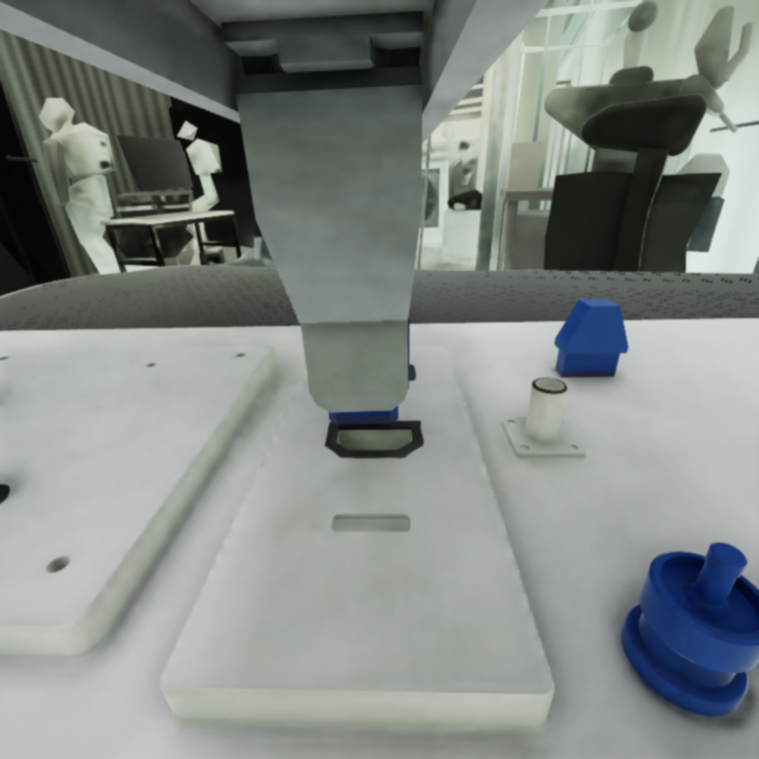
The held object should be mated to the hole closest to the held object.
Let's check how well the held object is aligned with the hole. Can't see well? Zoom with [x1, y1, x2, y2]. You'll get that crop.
[290, 350, 450, 510]
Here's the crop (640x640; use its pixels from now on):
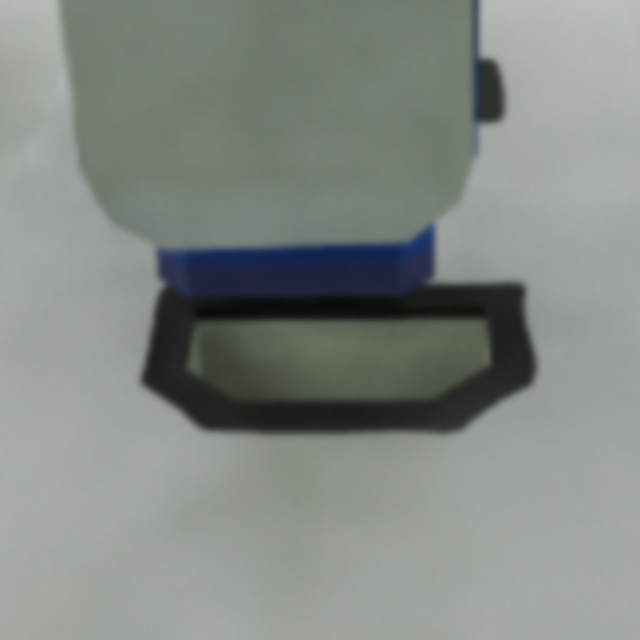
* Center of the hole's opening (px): (337, 351)
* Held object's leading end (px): (298, 262)
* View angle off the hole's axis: 55.9°
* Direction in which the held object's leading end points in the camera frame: [0.02, 0.90, 0.44]
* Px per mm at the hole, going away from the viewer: 9.4
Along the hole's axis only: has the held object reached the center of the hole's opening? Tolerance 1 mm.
No
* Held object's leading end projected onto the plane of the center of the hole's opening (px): (301, 323)
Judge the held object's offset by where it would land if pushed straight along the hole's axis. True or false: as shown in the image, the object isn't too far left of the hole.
False
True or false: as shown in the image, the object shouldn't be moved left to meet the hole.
True
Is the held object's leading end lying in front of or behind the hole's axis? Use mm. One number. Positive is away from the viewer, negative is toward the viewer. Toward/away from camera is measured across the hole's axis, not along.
3.4
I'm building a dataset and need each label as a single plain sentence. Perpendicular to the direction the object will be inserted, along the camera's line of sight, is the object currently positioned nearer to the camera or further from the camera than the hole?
It is positioned further from the camera.
